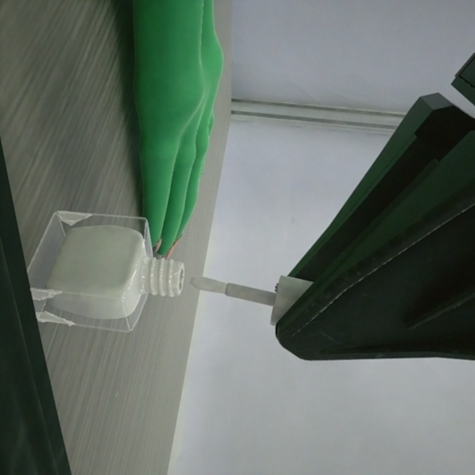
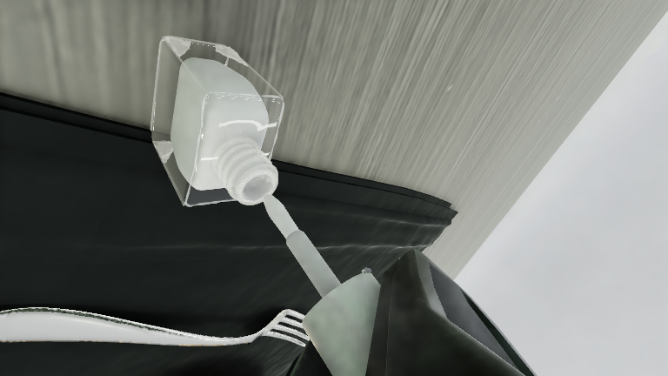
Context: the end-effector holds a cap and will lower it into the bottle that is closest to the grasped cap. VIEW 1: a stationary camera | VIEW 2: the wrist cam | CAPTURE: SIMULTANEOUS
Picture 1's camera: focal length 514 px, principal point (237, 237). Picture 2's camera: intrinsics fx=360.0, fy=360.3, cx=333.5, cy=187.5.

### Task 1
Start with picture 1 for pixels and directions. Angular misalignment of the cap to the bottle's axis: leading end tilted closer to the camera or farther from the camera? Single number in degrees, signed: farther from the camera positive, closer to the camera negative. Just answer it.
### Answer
1

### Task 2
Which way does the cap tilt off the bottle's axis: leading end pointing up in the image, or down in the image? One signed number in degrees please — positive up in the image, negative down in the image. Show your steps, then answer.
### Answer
Leading end at (190, 280)
30 mm back along its center line: (284, 301)
If it were straight, that would be at (286, 291)
The difference has a component of 11.0 px down in the image
At about 3.23 px/mm, that's 11.0 / 3.23 = 3.4 mm
Its rear end leans asin(3.4 / 30) = 7° that way, so its leading end points up in the image
Answer: 7

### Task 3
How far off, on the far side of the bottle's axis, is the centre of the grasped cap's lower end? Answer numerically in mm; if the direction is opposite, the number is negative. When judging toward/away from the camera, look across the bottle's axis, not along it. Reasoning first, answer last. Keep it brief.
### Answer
Picture 1: leading end at (190, 280), bottle at (181, 279)
Picture 2: leading end at (266, 196), bottle at (258, 188)
Let g be the gap along the axis, d the offset away from picture 1's camera, and s the offset downward in picture 1
s ≈ 0.2 mm
In picture 1 it looks 3.0 mm out along the axis: 0.99 g + 0.15 d = 3.0
In picture 2 it looks 0.4 mm across the axis (right is positive): 1.0 d - 0.1 s = 0.4
Solving: g = 3.0 mm, d = 0.4 mm
Answer: 0.4

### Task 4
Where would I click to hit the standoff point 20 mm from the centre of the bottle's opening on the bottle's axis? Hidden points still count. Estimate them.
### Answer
(244, 285)

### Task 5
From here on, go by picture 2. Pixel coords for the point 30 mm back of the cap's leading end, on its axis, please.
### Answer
(346, 312)

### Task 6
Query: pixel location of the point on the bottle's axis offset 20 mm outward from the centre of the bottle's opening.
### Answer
(305, 253)

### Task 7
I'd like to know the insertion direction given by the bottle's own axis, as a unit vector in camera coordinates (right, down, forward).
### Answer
[-0.57, -0.62, 0.54]

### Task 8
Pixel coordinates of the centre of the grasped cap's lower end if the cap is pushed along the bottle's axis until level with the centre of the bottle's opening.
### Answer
(260, 188)

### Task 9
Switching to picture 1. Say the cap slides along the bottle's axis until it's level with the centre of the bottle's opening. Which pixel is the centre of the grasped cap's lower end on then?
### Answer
(181, 279)
